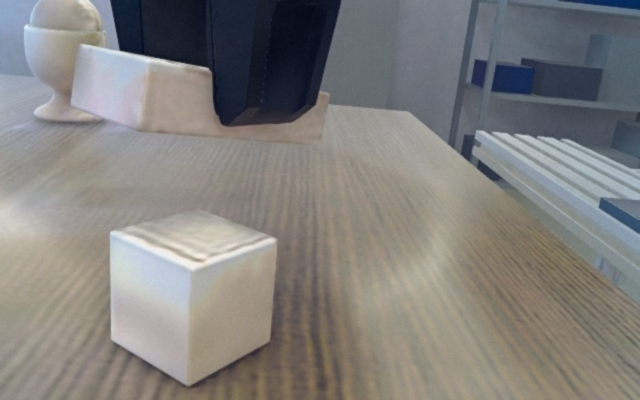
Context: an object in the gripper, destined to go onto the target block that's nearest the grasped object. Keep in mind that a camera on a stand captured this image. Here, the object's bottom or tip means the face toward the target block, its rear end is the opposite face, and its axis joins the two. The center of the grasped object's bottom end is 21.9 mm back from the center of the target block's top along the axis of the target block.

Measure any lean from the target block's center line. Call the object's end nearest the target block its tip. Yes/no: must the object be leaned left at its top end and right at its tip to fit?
yes
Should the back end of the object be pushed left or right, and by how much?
Left, 7°
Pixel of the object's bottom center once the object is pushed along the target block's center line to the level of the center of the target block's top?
(202, 209)
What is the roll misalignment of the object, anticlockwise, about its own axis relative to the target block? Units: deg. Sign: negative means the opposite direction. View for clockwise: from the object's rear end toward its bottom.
-5
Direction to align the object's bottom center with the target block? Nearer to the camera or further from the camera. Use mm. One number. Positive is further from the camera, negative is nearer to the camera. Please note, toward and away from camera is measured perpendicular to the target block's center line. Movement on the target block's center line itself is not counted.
-18.8
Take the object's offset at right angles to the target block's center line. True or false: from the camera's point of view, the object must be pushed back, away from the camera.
False
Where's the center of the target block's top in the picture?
(196, 234)
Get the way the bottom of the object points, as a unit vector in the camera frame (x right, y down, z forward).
[-0.20, 0.96, 0.19]
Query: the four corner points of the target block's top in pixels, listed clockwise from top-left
(107, 230), (199, 207), (280, 237), (192, 269)
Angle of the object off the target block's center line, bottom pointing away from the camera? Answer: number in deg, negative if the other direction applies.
-5
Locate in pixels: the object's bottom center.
(206, 128)
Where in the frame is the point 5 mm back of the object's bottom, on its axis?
(209, 109)
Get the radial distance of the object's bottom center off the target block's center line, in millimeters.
18.8 mm
